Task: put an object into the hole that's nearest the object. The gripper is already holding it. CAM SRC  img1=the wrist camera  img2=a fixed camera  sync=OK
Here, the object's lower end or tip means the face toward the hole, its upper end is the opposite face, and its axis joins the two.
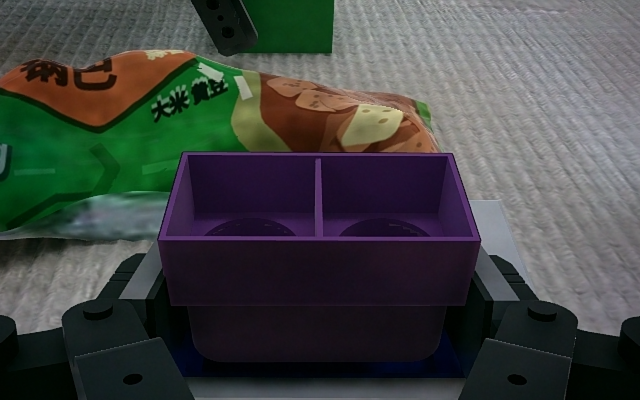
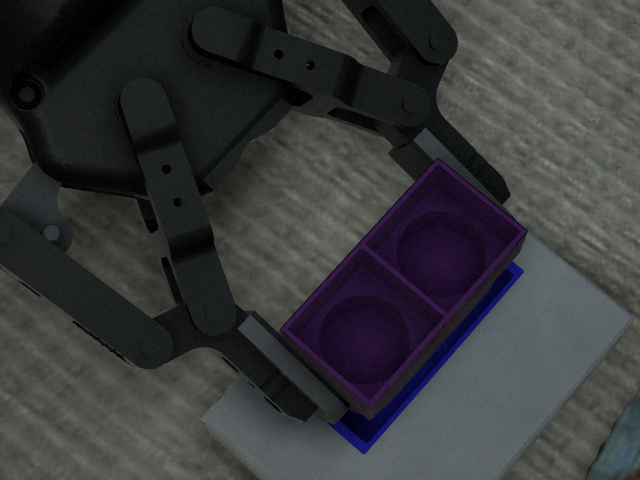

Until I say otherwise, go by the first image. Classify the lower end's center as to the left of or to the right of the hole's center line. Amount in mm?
left, 2 mm
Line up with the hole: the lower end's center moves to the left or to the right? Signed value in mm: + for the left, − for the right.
-2
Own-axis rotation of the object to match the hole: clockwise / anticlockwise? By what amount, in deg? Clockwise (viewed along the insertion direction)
0°
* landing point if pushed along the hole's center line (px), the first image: (316, 319)
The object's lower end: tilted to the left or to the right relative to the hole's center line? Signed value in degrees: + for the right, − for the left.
1
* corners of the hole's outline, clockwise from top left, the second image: (427, 204), (514, 275), (367, 444), (279, 368)
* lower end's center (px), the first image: (316, 317)
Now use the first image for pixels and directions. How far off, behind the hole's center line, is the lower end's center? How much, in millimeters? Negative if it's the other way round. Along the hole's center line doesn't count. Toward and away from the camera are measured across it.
0
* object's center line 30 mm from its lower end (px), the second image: (403, 288)
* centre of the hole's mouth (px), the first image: (322, 318)
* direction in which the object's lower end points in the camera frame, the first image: [-0.02, 0.79, 0.61]
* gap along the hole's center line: 1 mm
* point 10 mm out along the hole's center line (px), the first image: (324, 290)
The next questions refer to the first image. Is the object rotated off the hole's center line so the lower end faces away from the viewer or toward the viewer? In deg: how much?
0°
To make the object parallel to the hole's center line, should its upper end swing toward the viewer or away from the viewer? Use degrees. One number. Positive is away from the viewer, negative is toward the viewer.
0
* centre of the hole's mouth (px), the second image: (397, 321)
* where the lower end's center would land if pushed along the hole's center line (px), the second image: (400, 316)
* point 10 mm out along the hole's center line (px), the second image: (398, 313)
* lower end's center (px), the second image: (400, 316)
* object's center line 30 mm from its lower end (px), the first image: (318, 225)
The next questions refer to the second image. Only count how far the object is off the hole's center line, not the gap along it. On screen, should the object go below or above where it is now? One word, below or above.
below
